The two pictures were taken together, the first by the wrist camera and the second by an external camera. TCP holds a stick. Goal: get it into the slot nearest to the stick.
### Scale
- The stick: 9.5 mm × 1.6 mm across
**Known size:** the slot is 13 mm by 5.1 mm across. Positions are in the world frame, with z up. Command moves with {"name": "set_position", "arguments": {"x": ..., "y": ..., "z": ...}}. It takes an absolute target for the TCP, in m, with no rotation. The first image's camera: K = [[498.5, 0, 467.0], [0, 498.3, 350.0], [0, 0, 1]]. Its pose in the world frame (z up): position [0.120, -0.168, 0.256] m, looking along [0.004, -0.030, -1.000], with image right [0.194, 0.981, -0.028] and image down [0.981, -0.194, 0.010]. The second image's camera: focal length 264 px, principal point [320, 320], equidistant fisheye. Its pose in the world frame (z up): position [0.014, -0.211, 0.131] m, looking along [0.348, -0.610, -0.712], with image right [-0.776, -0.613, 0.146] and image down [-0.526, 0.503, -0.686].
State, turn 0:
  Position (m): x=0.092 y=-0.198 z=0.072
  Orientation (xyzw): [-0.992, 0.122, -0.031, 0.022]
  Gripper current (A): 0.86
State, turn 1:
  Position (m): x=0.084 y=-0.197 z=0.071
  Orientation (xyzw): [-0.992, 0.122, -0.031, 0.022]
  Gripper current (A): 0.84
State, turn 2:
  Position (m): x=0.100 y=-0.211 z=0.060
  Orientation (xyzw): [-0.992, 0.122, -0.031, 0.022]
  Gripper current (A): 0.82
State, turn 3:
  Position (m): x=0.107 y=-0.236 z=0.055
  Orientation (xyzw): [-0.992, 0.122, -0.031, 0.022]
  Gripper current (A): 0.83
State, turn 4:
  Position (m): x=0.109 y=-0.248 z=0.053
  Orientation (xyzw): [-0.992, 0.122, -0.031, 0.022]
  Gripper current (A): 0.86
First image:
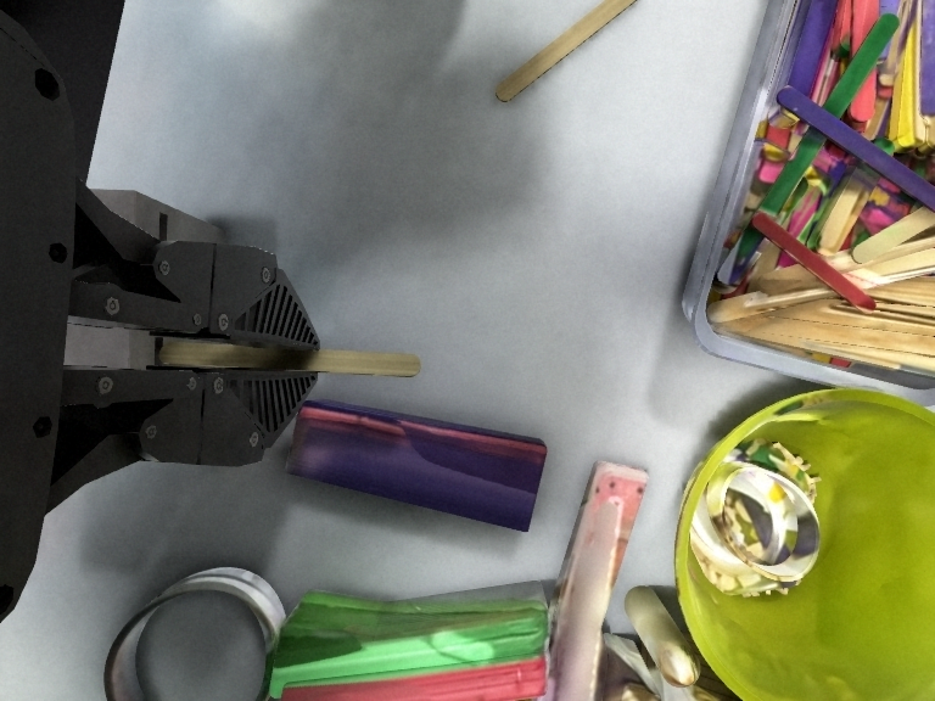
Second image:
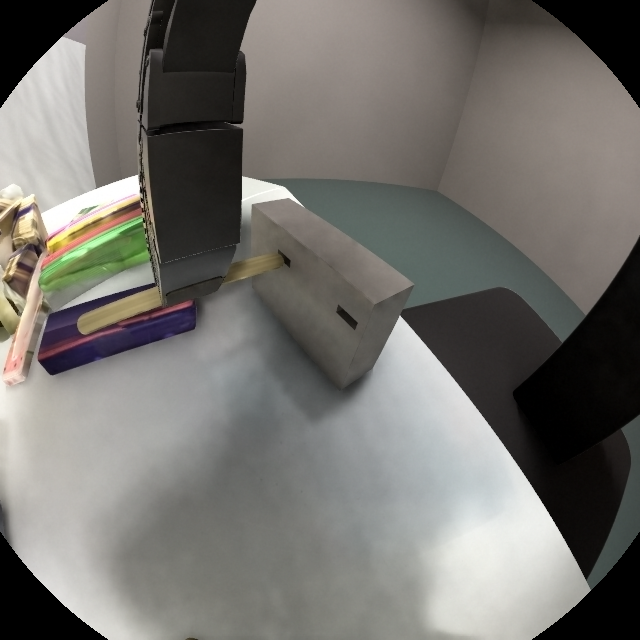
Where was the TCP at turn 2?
x=0.100 y=-0.211 z=0.060
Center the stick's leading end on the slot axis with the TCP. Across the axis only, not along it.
{"name": "set_position", "arguments": {"x": 0.109, "y": -0.248, "z": 0.053}}
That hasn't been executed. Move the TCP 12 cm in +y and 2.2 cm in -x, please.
{"name": "set_position", "arguments": {"x": 0.087, "y": -0.128, "z": 0.053}}
